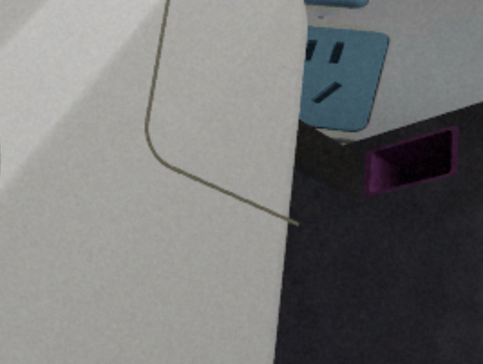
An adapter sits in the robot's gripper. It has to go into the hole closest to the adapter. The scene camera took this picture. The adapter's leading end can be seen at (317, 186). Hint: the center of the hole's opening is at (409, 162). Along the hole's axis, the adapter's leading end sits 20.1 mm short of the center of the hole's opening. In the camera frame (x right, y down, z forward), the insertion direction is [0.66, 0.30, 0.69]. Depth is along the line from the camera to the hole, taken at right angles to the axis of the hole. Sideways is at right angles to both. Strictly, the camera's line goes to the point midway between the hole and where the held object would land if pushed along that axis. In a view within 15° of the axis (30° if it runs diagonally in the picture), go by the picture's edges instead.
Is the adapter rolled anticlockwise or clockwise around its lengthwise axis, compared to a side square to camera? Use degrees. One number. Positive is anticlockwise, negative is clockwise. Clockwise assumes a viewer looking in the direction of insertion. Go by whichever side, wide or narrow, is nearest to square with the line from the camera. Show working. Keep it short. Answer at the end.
Across its leading end, its midline runs from (315, 208) to (319, 165)
Square to the camera, that would run from (306, 207) to (327, 165)
So it's rolled about 30° anticlockwise
Final answer: 30

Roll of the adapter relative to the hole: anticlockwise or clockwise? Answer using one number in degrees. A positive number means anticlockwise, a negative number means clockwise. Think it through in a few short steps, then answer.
Across its leading end, its midline runs from (315, 208) to (319, 165)
Matched to the hole, that would run from (315, 208) to (318, 165)
So it's rolled about 1° clockwise
Final answer: -1

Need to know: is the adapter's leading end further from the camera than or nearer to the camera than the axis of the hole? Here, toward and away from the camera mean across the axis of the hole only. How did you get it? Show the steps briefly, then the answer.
Leading end at (317, 186), hole at (409, 162)
Gap along the axis ≈ 20.1 mm
Pushed straight in, it lands at (404, 232)
Its miss has a component of 31.4 px nearer to the camera
Scale that way ≈ 4.92 px/mm
Offset = 31.4 / 4.92 = 6.4 mm
Final answer: nearer

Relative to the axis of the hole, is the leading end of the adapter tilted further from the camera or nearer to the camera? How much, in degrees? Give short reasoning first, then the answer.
If it were straight, the adapter would be seen about 48° from end-on
It's seen about 47° from end-on
Its tail end leans 48 - 47 = 1° nearer to the camera, so its leading end points further from the camera
Final answer: 1° further
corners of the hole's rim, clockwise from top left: (371, 152), (451, 129), (451, 172), (369, 193)
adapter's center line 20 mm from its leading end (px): (203, 128)
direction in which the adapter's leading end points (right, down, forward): [0.66, 0.29, 0.70]
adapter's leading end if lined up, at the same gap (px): (325, 109)
